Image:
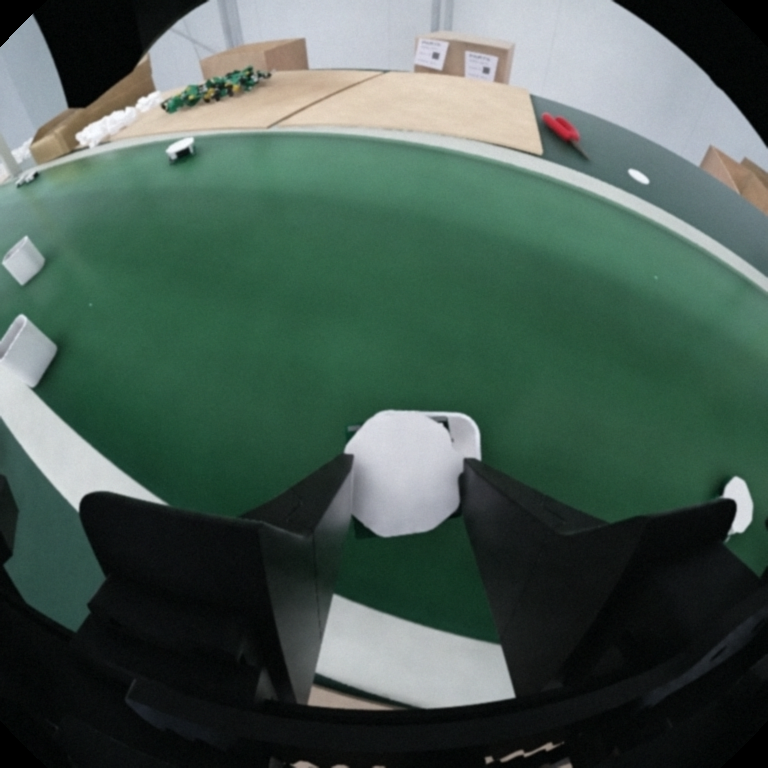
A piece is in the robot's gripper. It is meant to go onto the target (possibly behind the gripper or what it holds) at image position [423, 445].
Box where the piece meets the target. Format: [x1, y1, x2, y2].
[270, 340, 540, 610]
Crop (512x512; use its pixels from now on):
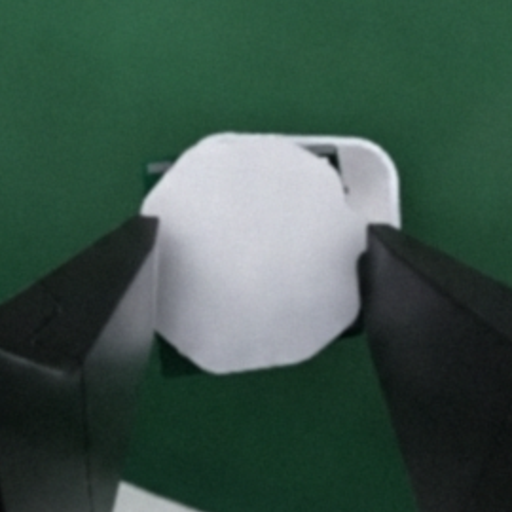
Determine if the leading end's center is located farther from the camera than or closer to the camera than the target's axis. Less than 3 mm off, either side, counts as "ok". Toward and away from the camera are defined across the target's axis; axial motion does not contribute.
Closer
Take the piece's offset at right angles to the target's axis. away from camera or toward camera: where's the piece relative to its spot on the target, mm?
toward camera, 14.2 mm
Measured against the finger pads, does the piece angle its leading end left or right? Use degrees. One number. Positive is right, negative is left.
-1.1
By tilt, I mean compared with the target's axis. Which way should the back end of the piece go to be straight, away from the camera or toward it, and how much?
Away from the camera, 4.9 degrees.
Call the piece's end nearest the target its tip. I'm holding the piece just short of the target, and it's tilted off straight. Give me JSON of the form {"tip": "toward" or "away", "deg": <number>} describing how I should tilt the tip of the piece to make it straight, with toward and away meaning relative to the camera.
{"tip": "toward", "deg": 4.9}
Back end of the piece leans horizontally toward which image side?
Right
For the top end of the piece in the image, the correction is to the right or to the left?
left
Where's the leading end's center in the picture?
(252, 256)
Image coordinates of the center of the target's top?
(290, 200)
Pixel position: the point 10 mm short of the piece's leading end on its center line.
(260, 250)
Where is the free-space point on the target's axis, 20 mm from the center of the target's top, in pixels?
(302, 164)
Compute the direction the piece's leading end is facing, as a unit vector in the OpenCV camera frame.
[-0.08, 0.36, 0.93]
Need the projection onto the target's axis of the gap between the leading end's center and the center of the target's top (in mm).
7.4 mm
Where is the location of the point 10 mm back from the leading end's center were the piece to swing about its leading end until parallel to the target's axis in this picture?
(255, 243)
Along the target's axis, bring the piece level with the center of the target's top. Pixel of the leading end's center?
(250, 265)
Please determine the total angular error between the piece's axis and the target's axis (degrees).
8.1°
